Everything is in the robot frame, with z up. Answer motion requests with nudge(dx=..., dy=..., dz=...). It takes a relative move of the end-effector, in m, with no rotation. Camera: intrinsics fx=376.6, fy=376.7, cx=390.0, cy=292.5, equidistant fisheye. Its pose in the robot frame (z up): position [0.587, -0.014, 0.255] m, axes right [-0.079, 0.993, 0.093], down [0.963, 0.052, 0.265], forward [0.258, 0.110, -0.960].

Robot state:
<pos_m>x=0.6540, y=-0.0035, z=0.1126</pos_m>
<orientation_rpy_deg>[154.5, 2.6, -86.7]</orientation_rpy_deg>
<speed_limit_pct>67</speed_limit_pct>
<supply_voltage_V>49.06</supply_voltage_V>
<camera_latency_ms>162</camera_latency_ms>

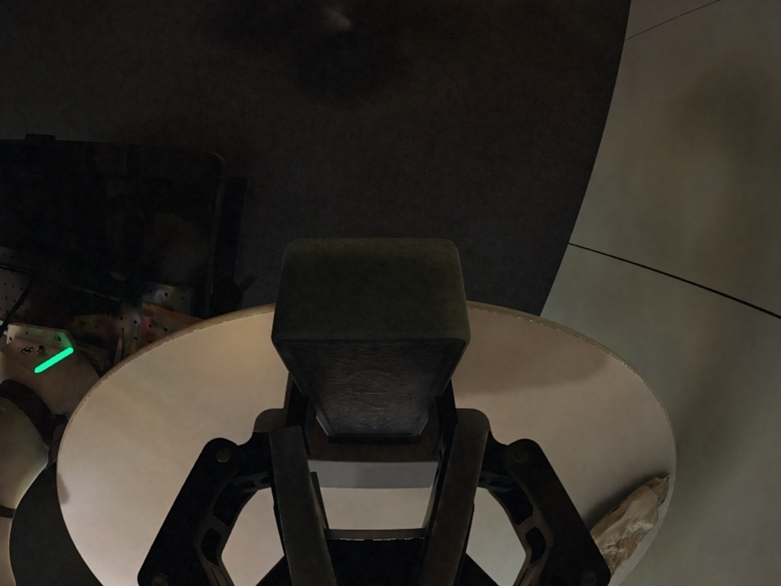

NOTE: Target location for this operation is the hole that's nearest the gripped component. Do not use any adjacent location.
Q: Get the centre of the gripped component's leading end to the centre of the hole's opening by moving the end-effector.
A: nudge(dx=0.0075, dy=0.0003, dz=-0.0034)

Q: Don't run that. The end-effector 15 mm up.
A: nudge(dx=0.0000, dy=0.0000, dz=0.0150)
